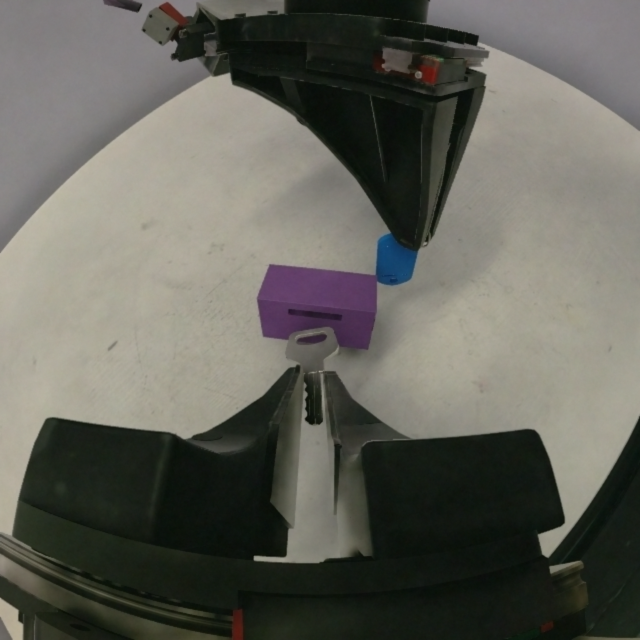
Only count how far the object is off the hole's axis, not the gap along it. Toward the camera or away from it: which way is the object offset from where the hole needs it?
Toward
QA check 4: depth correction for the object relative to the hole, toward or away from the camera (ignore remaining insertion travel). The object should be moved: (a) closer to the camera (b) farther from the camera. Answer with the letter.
b
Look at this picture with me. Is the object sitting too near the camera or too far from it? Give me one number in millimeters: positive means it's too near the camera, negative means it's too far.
+2 mm
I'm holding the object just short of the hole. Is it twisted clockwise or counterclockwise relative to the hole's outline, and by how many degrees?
Counterclockwise, 13 degrees.
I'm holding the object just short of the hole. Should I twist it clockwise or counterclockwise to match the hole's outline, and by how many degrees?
Clockwise, 13 degrees.
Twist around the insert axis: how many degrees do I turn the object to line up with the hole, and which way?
13°, clockwise
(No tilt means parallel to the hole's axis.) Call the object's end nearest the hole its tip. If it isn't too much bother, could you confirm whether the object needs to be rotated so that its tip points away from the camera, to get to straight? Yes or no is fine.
No
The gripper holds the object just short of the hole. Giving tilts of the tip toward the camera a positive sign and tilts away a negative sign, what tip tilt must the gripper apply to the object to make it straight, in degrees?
+2°
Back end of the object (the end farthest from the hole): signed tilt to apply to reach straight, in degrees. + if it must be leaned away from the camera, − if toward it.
2°
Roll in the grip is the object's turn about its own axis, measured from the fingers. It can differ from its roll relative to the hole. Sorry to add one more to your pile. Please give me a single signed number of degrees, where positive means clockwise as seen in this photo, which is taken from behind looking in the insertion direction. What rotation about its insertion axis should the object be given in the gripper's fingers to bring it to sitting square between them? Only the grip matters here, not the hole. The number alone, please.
10
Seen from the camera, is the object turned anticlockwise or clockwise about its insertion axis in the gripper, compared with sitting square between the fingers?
Anticlockwise
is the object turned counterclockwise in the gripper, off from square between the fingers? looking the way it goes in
yes
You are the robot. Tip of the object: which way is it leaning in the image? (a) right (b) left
b
